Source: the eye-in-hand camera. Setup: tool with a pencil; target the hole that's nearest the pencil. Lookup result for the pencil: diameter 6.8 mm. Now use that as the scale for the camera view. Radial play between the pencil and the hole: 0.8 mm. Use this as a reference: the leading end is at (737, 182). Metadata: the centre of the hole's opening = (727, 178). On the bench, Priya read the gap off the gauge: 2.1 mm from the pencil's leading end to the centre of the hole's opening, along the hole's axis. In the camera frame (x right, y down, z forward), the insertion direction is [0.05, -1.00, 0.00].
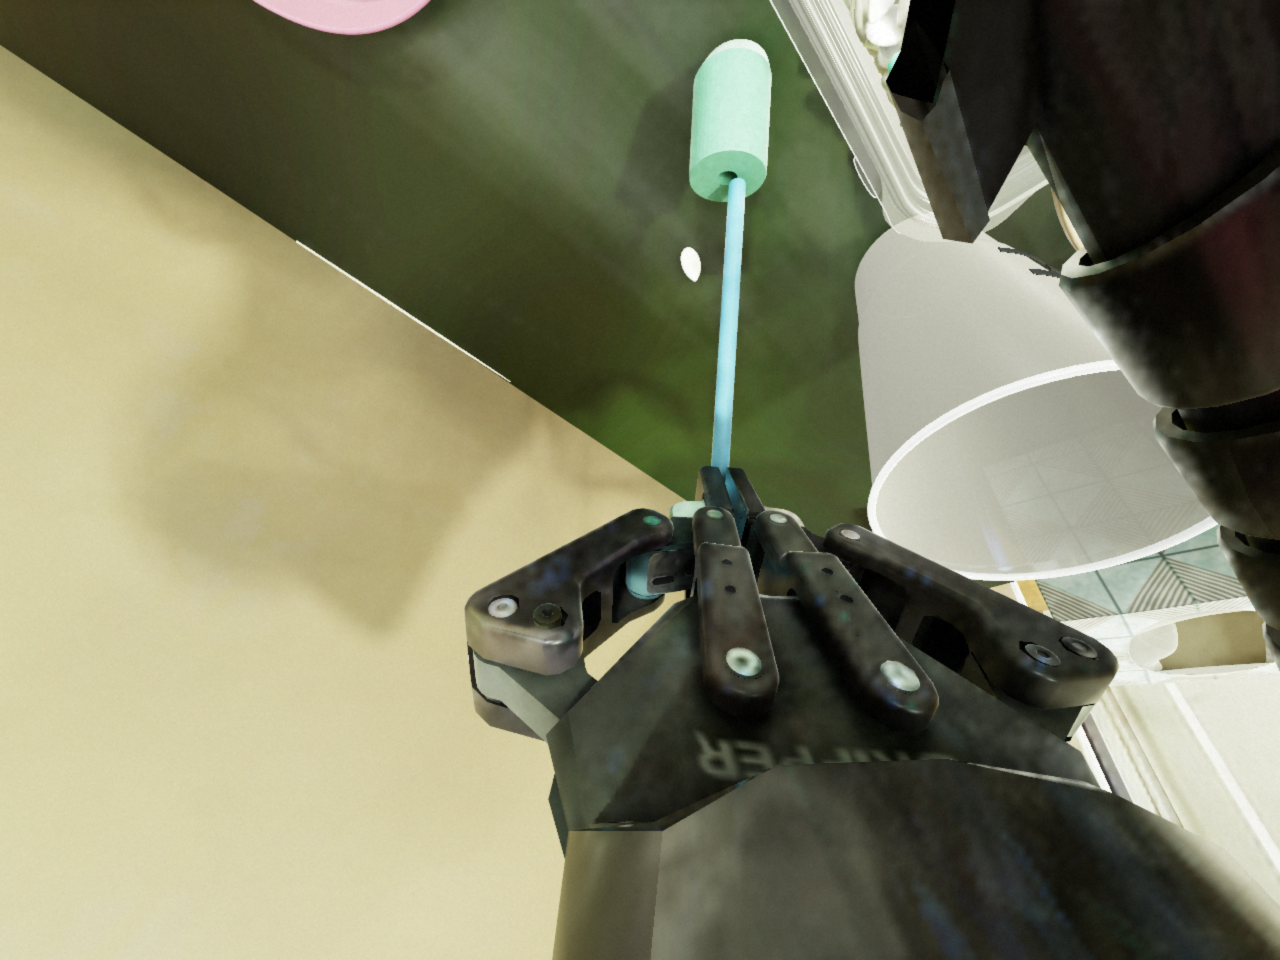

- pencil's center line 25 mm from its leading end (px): (733, 240)
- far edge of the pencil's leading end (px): (737, 189)
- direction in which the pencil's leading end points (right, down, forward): [0.08, -0.99, 0.10]
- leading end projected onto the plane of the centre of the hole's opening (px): (737, 177)
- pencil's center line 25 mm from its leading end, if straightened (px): (734, 243)
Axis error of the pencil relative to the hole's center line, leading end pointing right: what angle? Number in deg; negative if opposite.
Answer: +1
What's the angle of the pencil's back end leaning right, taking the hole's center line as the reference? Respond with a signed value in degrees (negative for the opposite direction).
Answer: -1
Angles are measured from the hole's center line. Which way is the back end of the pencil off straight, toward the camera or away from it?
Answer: Toward the camera, by 6°.
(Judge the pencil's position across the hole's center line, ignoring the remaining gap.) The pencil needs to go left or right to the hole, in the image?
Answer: Left
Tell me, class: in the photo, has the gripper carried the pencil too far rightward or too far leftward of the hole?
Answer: It has carried it too far rightward.
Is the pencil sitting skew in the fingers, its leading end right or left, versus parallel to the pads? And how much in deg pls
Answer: 0 degrees
